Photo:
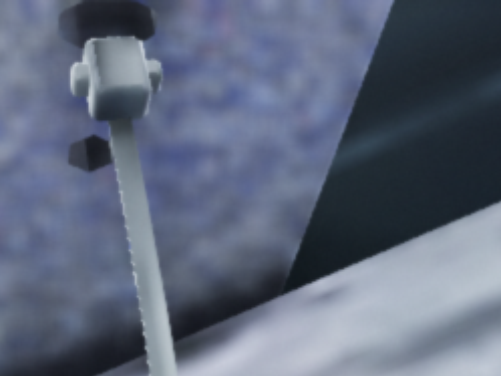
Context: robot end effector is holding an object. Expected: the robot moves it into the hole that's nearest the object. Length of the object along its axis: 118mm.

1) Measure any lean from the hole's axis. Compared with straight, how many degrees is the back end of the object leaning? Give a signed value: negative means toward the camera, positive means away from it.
+2.8°
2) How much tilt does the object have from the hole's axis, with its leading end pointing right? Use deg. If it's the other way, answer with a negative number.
1.0
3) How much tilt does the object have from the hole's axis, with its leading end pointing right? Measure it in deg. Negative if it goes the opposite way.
1.0
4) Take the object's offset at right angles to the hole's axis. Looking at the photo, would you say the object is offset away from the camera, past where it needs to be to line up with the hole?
No
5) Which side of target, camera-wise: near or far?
Near.
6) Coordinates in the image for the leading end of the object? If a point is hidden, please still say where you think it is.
[111, 49]
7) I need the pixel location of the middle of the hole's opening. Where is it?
[107, 26]
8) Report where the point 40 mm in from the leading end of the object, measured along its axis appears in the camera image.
[144, 322]
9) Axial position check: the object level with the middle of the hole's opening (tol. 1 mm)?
No
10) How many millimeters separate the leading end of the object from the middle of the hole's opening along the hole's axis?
5.9 mm
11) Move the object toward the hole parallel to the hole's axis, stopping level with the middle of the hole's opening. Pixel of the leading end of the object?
[106, 16]
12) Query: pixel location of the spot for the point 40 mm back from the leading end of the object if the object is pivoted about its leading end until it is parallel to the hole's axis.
[149, 311]
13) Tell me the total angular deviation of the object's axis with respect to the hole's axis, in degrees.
2.9°
